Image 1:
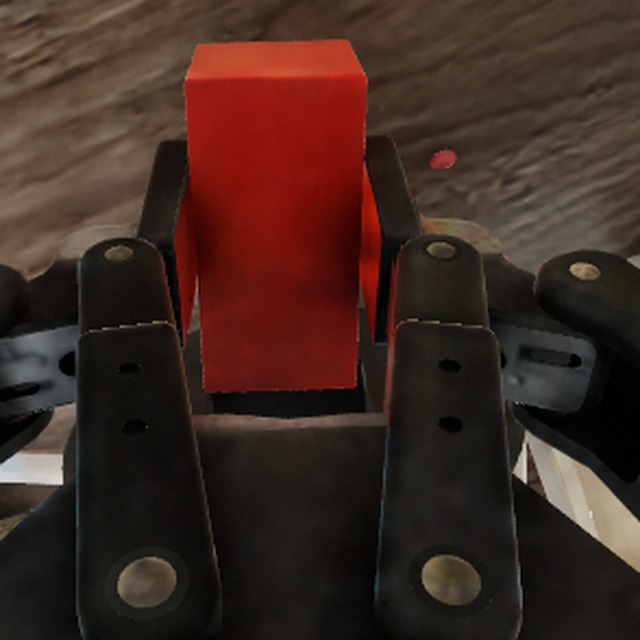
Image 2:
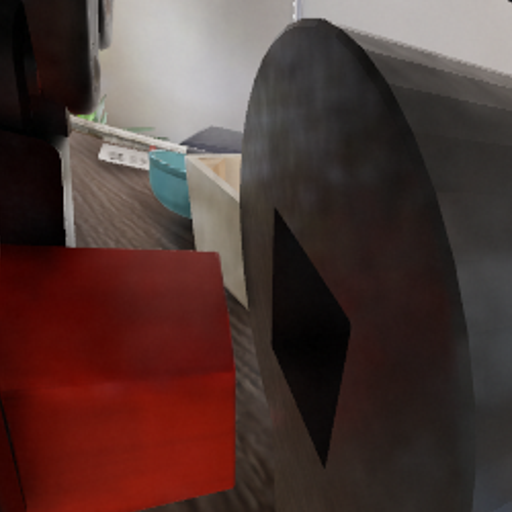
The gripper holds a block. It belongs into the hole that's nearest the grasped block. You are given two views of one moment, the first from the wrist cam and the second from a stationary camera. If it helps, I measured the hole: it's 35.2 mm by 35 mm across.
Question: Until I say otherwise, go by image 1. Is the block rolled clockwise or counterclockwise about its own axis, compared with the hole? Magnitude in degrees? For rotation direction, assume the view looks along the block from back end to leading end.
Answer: Clockwise, 1°
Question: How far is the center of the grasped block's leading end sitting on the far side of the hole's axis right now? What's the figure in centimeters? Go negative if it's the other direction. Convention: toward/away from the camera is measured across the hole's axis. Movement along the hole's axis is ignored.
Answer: 0.4
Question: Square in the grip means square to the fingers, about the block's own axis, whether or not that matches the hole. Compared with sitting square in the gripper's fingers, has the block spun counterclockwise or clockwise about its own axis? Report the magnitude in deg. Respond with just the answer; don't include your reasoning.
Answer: 0°
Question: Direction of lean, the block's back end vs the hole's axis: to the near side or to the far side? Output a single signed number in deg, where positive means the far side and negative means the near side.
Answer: -2
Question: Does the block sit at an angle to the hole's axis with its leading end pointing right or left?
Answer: Left
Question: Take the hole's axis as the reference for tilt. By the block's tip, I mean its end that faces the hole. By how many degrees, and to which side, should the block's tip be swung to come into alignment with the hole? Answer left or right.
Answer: 7 degrees, right
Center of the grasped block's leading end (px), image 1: (278, 351)
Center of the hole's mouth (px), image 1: (287, 411)
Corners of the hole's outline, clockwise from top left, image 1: (207, 377), (360, 356), (384, 452), (199, 475)
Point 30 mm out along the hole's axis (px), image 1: (266, 280)
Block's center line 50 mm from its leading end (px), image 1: (274, 112)
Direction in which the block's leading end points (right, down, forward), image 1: [0.03, 0.90, 0.44]
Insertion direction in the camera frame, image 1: [0.15, 0.90, 0.41]
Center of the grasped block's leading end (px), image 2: (228, 368)
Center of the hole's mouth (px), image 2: (299, 338)
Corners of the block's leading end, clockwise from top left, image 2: (220, 248), (237, 370), (236, 489), (223, 366)
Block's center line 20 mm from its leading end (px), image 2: (73, 383)
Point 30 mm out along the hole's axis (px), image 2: (82, 376)
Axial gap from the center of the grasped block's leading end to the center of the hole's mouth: 1.2 cm
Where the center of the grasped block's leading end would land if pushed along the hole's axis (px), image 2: (298, 354)
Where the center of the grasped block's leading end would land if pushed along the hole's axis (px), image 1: (286, 400)
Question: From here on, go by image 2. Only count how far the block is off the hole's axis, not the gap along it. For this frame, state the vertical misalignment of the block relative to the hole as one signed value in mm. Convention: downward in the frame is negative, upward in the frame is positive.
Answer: -3 mm
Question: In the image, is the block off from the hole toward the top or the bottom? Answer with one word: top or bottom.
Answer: bottom
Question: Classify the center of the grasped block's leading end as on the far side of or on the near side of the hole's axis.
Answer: Far side
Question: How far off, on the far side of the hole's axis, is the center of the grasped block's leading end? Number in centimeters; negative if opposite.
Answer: 0.3
